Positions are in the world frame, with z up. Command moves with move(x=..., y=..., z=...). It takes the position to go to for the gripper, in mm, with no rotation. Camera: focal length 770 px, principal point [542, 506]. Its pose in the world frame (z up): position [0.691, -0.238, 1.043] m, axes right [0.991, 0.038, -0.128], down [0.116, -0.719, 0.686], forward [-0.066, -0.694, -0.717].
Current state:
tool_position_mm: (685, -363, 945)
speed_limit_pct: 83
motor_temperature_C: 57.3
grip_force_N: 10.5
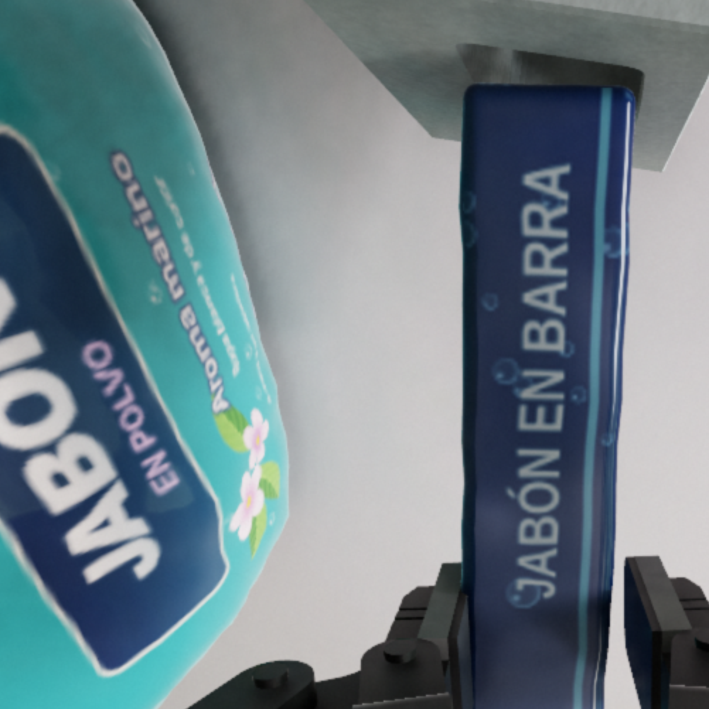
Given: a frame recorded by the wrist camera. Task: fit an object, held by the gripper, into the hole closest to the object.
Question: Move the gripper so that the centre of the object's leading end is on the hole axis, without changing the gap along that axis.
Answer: move(x=687, y=-364, z=944)

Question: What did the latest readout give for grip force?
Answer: 10.5 N
